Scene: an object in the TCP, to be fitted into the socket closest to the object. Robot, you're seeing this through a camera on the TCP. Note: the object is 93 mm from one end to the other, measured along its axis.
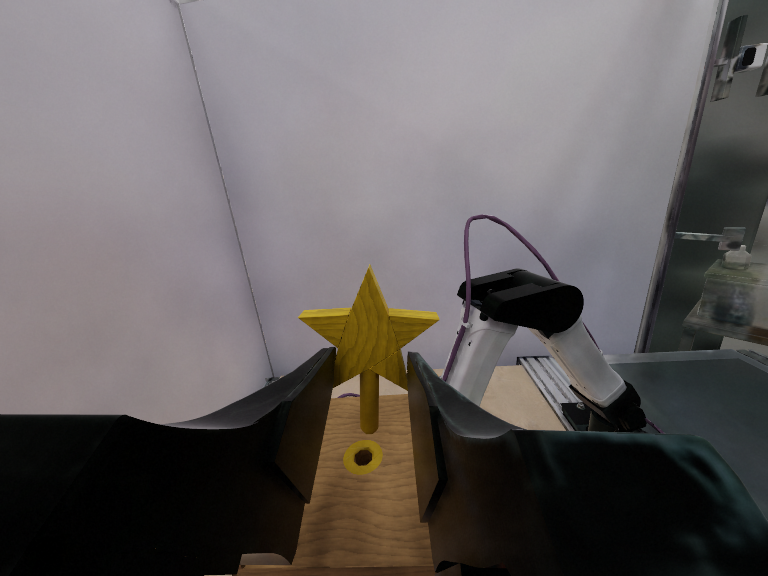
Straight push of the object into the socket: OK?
Not yet. Swing the object's upper end 7° to the left and 2° toward the viewer, pivoting on its bottom. Shift the object 6.0 mm to the left and 7.2 mm away from the viewer. Then guide it straight in.
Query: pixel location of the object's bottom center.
(369, 429)
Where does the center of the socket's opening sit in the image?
(363, 456)
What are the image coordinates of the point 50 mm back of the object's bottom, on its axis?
(369, 347)
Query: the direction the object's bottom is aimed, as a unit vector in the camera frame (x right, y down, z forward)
[-0.01, 0.97, 0.26]
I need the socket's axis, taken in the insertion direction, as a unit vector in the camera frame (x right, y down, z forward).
[0.10, 0.94, 0.32]
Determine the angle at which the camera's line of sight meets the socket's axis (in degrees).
42°
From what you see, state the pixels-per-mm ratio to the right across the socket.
1.7
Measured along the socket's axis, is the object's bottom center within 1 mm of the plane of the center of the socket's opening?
No
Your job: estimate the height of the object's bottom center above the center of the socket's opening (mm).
26.0 mm
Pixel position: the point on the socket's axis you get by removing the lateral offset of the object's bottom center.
(357, 422)
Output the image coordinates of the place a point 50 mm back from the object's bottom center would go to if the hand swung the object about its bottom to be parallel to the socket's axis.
(358, 351)
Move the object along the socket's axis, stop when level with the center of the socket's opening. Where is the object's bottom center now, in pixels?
(374, 464)
